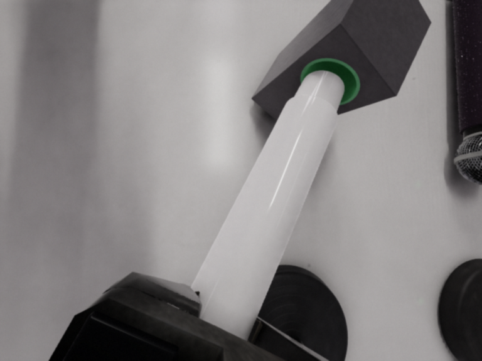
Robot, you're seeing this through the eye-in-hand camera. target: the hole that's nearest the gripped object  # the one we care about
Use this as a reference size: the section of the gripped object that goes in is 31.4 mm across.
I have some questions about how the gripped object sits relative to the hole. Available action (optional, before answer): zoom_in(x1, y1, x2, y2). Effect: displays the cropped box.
zoom_in(220, 20, 450, 250)
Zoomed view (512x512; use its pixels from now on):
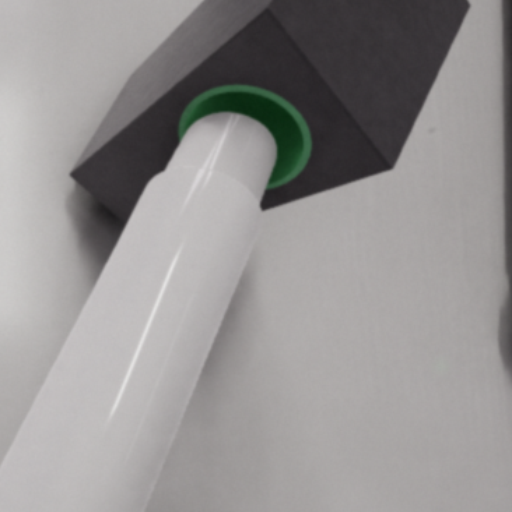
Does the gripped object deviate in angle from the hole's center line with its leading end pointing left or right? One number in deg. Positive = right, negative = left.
-3.4
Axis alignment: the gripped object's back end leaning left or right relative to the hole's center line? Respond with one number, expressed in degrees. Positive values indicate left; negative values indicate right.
-3.4
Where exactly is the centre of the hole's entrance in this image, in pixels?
(239, 143)
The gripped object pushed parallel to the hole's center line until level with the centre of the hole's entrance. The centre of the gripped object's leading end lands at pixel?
(235, 136)
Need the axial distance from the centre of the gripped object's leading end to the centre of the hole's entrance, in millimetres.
4 mm
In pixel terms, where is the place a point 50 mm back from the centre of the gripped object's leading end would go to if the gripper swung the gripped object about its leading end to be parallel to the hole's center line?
(144, 301)
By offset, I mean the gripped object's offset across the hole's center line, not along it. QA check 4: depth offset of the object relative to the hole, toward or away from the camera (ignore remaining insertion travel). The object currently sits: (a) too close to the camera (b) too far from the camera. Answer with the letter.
a
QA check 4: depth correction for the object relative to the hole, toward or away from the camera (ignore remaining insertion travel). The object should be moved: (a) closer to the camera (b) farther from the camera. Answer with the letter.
b
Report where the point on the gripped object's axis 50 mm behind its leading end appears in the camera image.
(156, 304)
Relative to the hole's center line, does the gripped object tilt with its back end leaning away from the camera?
No
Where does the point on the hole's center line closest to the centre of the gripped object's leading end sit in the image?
(233, 156)
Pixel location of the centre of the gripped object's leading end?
(228, 149)
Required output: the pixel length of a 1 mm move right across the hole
3.7
